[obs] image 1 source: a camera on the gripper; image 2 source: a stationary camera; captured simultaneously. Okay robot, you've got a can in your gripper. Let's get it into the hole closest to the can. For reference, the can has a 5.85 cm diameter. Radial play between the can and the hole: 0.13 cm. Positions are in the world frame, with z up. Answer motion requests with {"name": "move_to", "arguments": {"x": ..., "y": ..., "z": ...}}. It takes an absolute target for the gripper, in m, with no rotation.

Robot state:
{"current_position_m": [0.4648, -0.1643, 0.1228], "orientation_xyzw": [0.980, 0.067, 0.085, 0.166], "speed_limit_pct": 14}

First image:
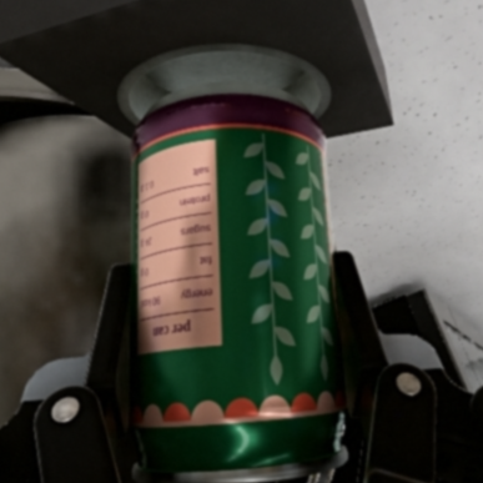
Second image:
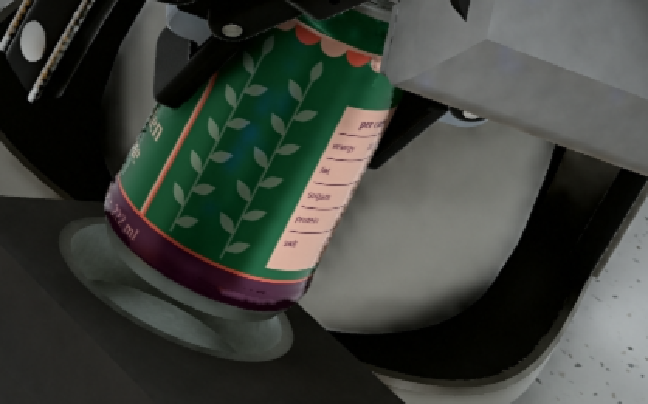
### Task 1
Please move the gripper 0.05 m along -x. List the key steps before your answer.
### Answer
Now at [0.4648, -0.1643, 0.1228]
Move by [-0.0500, 0.0000, 0.0000]
x: 0.4648 - 0.0500 = 0.4148
y: -0.1643 + 0.0000 = -0.1643
z: 0.1228 + 0.0000 = 0.1228
Final answer: {"name": "move_to", "arguments": {"x": 0.4148, "y": -0.1643, "z": 0.1228}}
